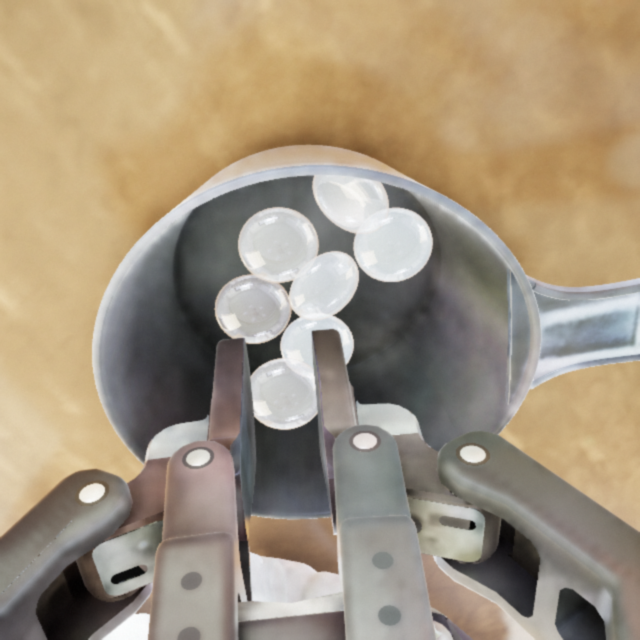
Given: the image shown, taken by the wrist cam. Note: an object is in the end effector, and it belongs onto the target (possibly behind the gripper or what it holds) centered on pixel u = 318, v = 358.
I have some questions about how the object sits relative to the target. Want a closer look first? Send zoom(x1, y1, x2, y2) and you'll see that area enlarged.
zoom(210, 270, 400, 460)
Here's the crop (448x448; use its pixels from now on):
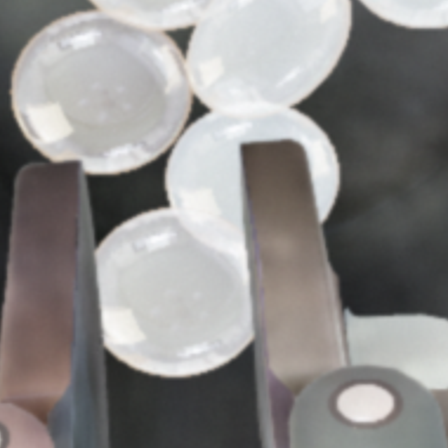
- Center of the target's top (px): (256, 208)
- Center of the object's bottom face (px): (176, 276)
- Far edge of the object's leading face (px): (183, 347)
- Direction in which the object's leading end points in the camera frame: [-0.07, -0.43, 0.90]
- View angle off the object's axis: 31°
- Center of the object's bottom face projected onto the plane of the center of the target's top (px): (174, 239)
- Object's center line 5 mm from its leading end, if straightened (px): (177, 305)
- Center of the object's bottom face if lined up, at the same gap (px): (260, 244)
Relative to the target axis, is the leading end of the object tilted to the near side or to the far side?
Far side
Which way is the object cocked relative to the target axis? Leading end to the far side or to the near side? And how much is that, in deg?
Far side, 7°
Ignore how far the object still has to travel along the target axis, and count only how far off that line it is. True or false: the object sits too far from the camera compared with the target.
True
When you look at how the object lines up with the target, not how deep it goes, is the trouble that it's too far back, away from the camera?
Yes
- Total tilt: 7°
